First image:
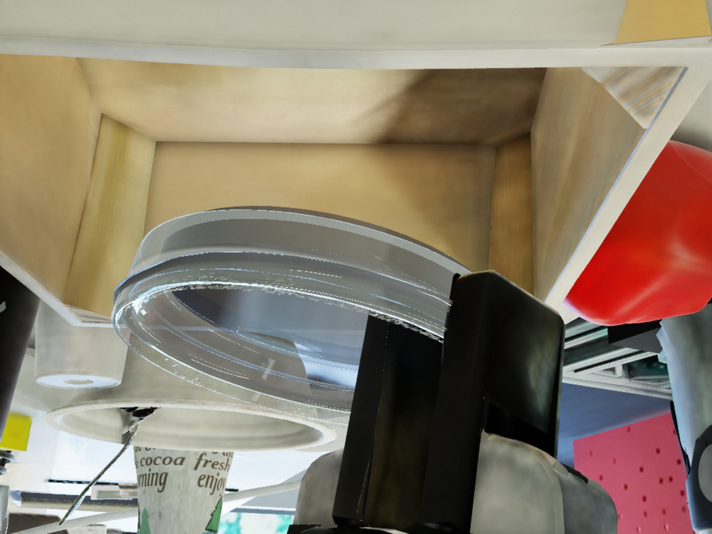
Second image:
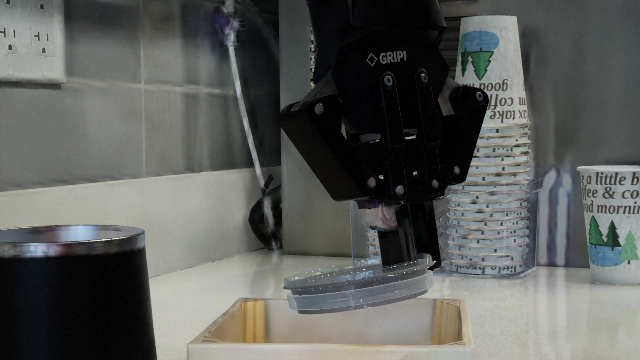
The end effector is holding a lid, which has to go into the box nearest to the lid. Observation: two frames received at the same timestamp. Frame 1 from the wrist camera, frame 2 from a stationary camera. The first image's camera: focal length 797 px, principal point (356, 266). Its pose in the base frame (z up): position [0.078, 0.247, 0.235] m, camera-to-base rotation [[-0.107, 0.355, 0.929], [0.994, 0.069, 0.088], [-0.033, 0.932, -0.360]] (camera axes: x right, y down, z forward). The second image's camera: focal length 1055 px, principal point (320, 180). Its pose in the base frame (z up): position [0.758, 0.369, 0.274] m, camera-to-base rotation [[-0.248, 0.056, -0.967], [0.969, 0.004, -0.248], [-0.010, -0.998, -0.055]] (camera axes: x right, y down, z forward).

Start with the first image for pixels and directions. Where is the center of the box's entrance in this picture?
(275, 238)
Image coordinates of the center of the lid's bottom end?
(328, 290)
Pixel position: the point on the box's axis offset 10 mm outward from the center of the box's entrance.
(271, 284)
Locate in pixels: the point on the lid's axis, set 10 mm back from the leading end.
(317, 336)
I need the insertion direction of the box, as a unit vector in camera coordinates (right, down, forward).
[0.03, -0.93, 0.36]
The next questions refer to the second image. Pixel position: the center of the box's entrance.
(341, 320)
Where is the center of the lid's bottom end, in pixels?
(362, 301)
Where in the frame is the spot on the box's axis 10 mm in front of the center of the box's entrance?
(341, 301)
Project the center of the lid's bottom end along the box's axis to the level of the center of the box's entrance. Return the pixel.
(362, 321)
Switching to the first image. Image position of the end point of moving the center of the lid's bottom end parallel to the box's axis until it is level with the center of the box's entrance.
(330, 242)
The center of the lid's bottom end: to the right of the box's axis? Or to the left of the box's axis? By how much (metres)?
0.0115 m right
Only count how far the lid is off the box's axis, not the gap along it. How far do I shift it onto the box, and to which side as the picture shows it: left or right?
11.5 mm to the left
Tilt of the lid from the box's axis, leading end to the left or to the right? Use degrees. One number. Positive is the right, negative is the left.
9
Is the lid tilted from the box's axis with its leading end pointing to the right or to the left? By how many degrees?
9 deg right
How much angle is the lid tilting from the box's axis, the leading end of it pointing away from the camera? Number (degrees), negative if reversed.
2
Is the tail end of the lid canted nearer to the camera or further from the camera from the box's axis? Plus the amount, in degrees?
2 deg nearer
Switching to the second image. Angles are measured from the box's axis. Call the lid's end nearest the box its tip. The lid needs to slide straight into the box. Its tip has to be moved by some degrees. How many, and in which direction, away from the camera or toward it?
4 degrees, away from the camera.
